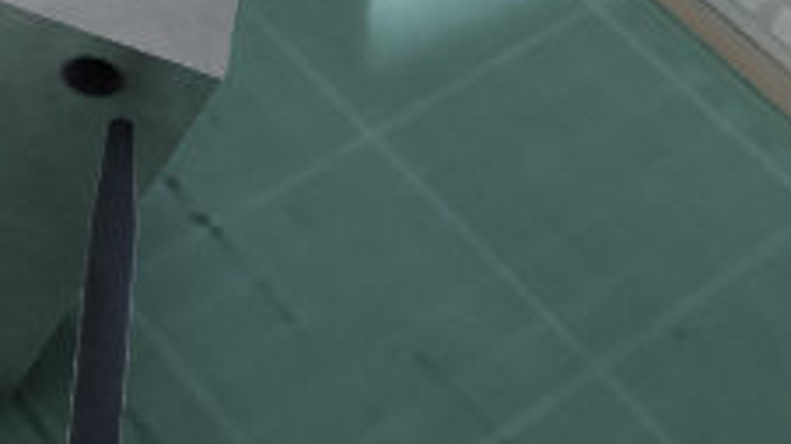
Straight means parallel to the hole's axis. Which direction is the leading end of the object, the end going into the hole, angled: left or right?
left

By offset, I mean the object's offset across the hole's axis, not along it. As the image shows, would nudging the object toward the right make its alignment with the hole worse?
Yes

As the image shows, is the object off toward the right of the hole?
Yes

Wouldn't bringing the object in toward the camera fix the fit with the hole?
Yes

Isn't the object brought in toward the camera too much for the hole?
No

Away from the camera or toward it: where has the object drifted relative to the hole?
Away from it
